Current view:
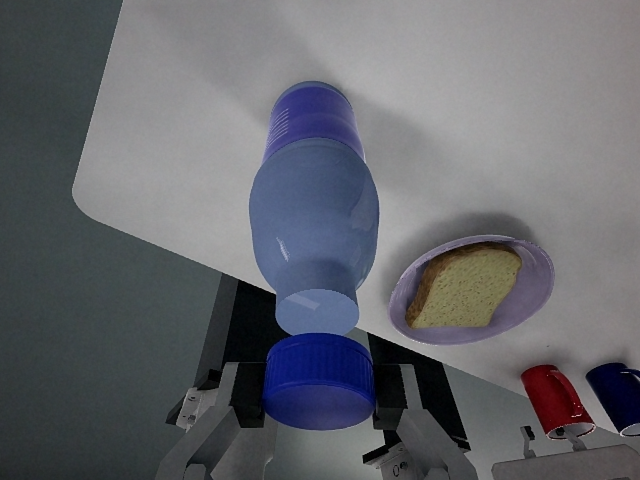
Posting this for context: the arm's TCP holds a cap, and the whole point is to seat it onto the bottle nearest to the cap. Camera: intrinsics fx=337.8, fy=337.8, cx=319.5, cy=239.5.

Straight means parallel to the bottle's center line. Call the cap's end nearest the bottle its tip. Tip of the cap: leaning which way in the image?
Right

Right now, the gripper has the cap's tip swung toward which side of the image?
Right

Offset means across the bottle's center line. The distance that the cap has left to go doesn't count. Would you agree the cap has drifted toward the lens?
No

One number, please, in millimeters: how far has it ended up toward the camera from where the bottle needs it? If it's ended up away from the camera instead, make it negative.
-6.8 mm

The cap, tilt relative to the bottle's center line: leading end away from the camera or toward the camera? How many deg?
0 deg
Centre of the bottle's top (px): [317, 317]
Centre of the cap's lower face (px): [319, 362]
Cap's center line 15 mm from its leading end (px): [318, 401]
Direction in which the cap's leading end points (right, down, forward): [0.03, -0.65, 0.76]
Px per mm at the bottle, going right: 2.4
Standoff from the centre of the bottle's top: 16.2 mm
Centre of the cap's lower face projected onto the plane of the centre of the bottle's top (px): [318, 326]
